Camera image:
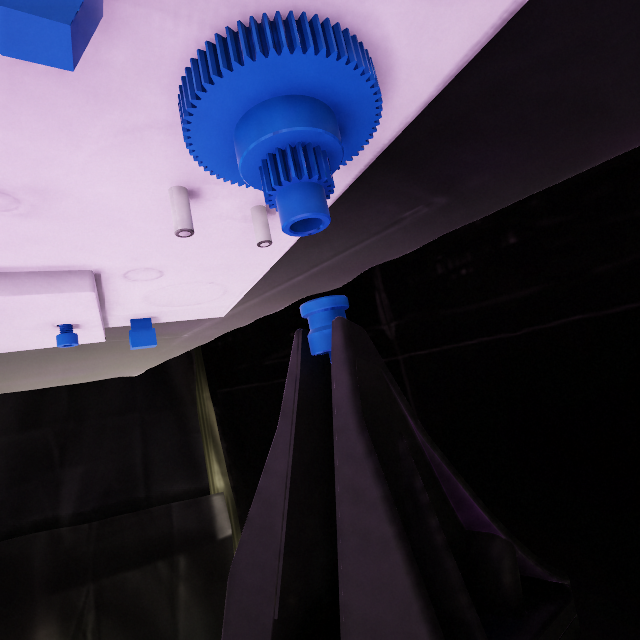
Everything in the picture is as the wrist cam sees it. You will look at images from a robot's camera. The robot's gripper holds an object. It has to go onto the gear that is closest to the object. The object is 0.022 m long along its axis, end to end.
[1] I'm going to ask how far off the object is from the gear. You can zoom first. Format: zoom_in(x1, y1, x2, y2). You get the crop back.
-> zoom_in(200, 190, 390, 380)
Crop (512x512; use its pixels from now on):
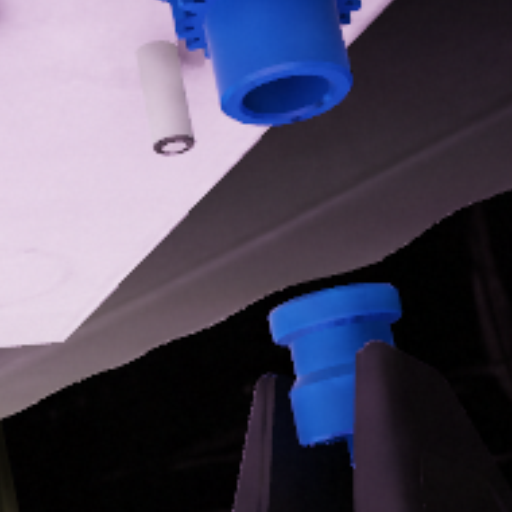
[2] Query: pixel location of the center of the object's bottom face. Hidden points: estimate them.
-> (332,300)
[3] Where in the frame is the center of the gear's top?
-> (287,98)
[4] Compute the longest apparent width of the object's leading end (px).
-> 132
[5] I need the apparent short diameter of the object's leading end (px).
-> 25
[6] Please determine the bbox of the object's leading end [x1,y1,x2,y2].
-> [267, 281, 396, 318]
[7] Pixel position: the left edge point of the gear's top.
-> (220,112)
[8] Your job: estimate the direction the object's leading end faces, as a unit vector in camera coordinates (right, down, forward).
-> [-0.21, -0.97, 0.14]
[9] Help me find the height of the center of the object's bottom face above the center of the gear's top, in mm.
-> 23
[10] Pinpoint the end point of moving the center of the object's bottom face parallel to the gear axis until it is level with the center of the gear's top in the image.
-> (290,103)
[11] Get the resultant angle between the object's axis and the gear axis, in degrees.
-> 1
